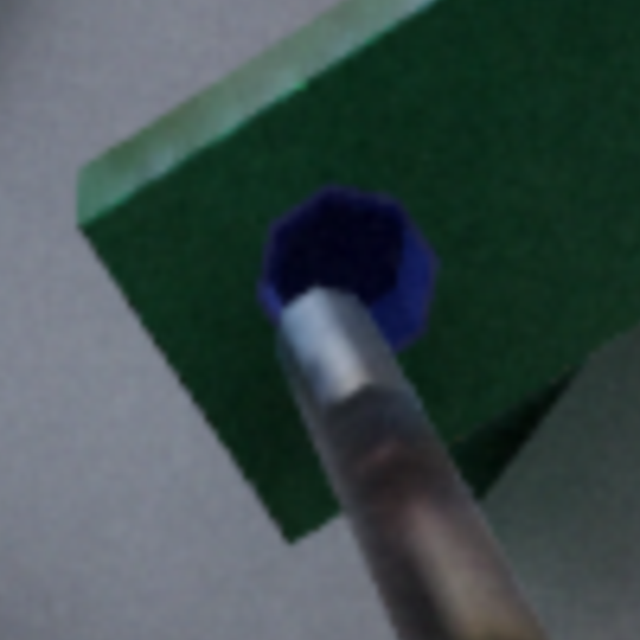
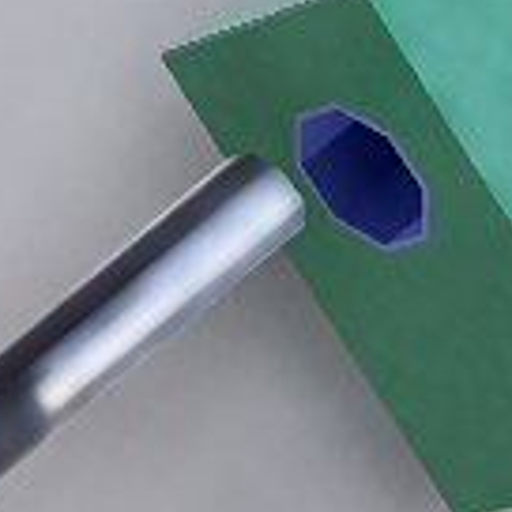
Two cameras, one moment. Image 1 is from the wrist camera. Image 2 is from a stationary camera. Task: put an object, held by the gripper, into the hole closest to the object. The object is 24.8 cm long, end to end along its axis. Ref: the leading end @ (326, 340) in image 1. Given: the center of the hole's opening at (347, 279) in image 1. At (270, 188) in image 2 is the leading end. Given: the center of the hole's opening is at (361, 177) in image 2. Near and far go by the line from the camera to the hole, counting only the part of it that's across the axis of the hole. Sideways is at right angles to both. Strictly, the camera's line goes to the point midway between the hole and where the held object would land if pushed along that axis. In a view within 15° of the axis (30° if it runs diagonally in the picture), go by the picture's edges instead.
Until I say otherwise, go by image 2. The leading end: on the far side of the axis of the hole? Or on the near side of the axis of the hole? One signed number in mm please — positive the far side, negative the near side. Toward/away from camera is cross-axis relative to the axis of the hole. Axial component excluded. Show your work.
Image 2: leading end at (270, 188), hole at (361, 177)
Image 1: leading end at (326, 340), hole at (347, 279)
Let g be the gap along the axis, d the offset away from image 2's camera, and s the offset downward in image 2
s ≈ -3.8 mm
In image 2 it looks 6.0 mm out along the axis: 0.84 g + 0.54 d = 6.0
In image 1 it looks 3.4 mm out along the axis: 0.21 g + 0.92 d - 0.33 s = 3.4
Solving: g = 6.6 mm, d = 0.8 mm
Answer: 0.8
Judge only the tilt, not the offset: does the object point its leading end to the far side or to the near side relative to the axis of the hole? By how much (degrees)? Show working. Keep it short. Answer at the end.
Leading end at (270, 188)
20 mm back along its center line: (96, 332)
If it were straight, that would be at (99, 328)
The difference has a component of 4.7 px to the far side
At about 6.68 px/mm, that's 4.7 / 6.68 = 0.7 mm
Its tail end leans asin(0.7 / 20) = 2° that way, so its leading end points to the near side
Answer: near side, 2°
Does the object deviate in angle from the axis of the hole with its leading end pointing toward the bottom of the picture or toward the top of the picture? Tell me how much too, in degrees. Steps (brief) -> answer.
Leading end at (270, 188)
20 mm back along its center line: (96, 332)
If it were straight, that would be at (99, 328)
The difference has a component of 2.1 px toward the bottom of the picture
At about 13.09 px/mm, that's 2.1 / 13.09 = 0.2 mm
Its tail end leans asin(0.2 / 20) = 1° that way, so its leading end points toward the top of the picture
Answer: up, 1°
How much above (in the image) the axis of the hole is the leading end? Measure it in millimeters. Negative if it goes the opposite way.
3.8
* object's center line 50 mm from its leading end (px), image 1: (425, 541)
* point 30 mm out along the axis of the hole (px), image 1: (388, 366)
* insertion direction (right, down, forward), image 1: [-0.04, -0.06, 1.00]
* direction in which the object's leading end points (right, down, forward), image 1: [-0.07, -0.08, 0.99]
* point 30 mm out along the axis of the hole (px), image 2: (105, 387)
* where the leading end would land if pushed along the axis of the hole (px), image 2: (326, 143)
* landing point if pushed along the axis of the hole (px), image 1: (319, 322)
